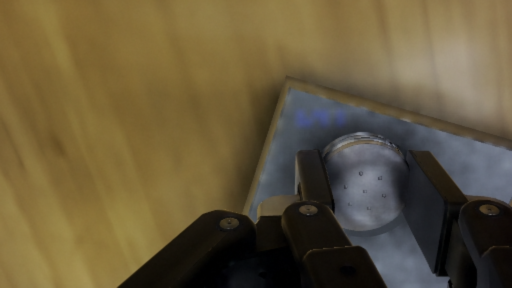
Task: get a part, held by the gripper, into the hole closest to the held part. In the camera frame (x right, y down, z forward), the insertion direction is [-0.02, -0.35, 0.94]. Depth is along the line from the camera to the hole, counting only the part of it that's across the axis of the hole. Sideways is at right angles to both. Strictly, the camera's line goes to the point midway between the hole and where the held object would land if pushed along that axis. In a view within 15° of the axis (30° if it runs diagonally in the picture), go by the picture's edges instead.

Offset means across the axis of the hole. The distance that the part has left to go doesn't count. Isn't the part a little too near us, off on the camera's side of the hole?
Yes
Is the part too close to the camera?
Yes.
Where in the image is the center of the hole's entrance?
(367, 189)
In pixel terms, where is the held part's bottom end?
(359, 176)
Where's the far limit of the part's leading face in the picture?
(377, 214)
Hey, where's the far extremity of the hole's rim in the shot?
(387, 232)
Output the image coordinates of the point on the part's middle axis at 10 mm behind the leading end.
(365, 190)
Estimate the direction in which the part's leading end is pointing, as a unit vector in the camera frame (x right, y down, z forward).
[0.00, -0.36, 0.93]
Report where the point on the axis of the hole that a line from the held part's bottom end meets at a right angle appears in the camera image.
(370, 194)
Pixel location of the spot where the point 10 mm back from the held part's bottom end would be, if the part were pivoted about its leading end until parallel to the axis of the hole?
(365, 190)
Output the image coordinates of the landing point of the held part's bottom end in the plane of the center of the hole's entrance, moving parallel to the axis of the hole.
(356, 171)
